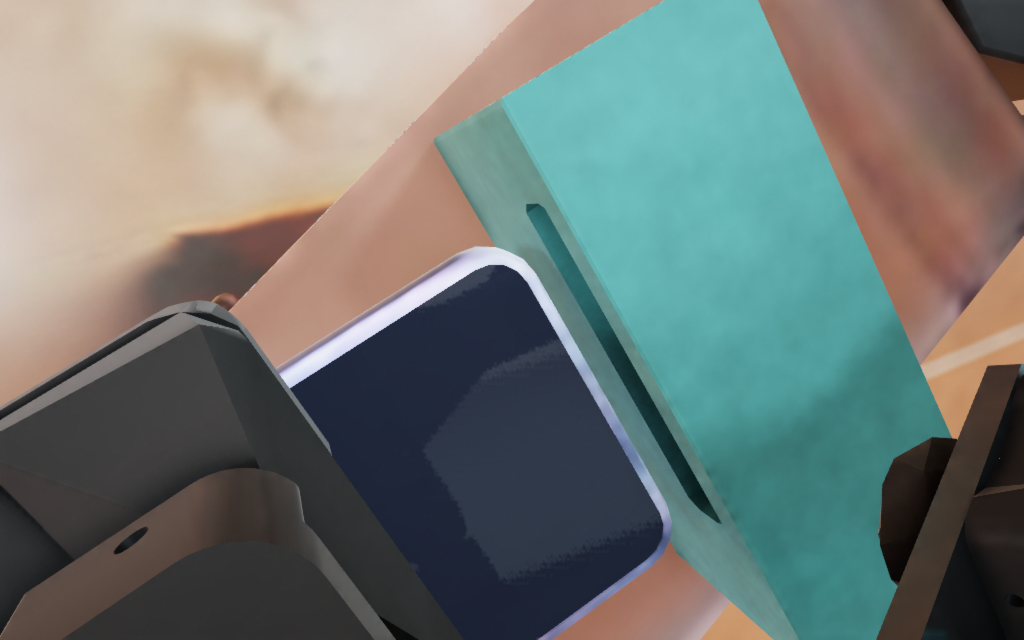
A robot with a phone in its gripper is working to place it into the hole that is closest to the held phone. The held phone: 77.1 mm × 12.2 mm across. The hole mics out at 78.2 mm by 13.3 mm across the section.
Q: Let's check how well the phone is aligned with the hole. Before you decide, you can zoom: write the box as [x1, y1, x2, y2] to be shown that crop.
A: [250, 10, 820, 580]
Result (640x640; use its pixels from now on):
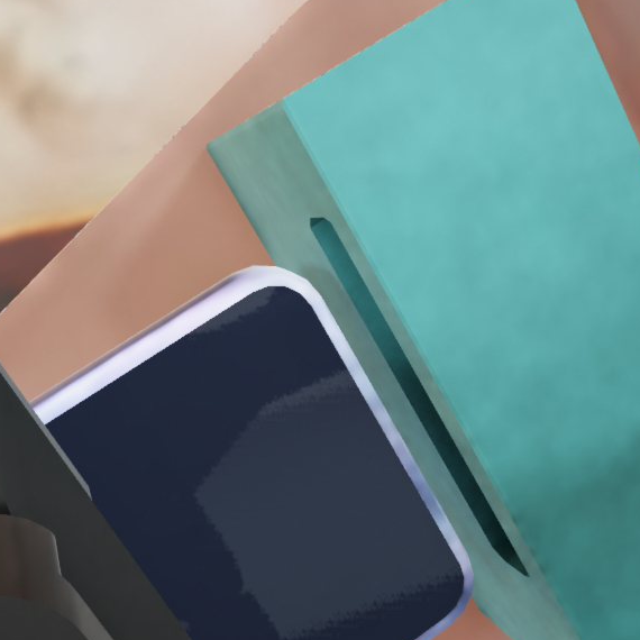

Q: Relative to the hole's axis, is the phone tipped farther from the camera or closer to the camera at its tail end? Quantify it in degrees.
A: 0.7 degrees farther

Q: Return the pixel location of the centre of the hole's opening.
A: x=421, y=404

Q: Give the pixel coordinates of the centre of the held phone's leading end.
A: x=390, y=426

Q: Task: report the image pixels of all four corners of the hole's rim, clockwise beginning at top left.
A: x=304, y=218, x=327, y=216, x=532, y=581, x=497, y=555

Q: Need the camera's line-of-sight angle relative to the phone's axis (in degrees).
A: 79.2

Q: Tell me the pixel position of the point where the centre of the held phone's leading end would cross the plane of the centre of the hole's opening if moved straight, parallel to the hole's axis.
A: x=421, y=405

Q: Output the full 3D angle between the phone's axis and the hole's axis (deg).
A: 0.7
